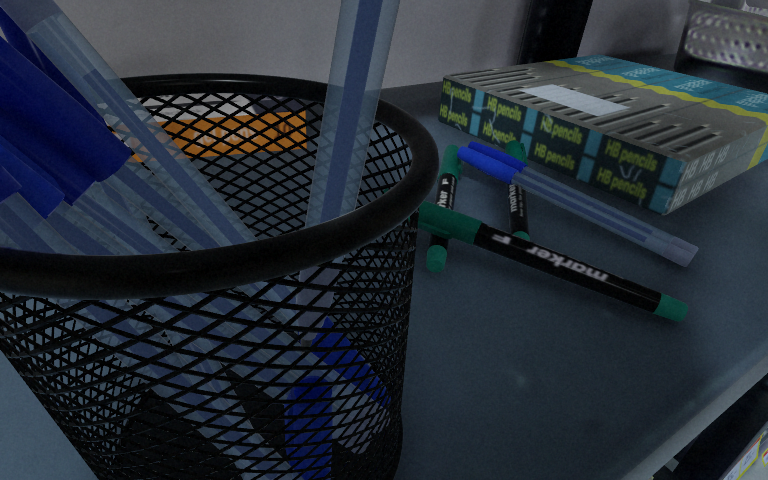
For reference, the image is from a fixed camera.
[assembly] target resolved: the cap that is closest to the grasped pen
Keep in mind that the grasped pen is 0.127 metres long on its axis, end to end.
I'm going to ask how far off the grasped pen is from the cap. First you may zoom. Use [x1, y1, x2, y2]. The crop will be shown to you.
[160, 240, 390, 470]
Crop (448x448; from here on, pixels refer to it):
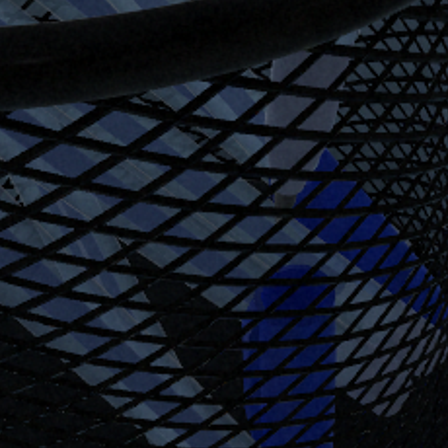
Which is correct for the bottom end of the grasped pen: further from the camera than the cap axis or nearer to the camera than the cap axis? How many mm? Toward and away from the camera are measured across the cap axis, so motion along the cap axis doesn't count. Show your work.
Leading end at (279, 228), cap at (294, 293)
Gap along the axis ≈ 15.9 mm
Pushed straight in, it lands at (283, 331)
Its miss has a component of 35.9 px nearer to the camera
Scale that way ≈ 7.18 px/mm
Offset = 35.9 / 7.18 = 5.0 mm
Answer: Nearer, 5.0 mm
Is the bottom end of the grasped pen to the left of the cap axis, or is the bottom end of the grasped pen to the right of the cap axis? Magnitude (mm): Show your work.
Leading end at (279, 228), cap at (294, 293)
Gap along the axis ≈ 15.9 mm
Pushed straight in, it lands at (283, 331)
Its miss has a component of 12.0 px to the left
Scale that way ≈ 8.98 px/mm
Offset = 12.0 / 8.98 = 1.3 mm
Answer: Left, 1.3 mm
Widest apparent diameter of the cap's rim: 66 px
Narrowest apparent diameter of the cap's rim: 51 px
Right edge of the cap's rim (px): (327, 290)
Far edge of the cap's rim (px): (293, 268)
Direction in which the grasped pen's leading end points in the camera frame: [-0.22, 0.84, 0.49]
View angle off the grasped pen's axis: 45 deg
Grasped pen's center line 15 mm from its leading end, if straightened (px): (273, 112)
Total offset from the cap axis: 5.2 mm
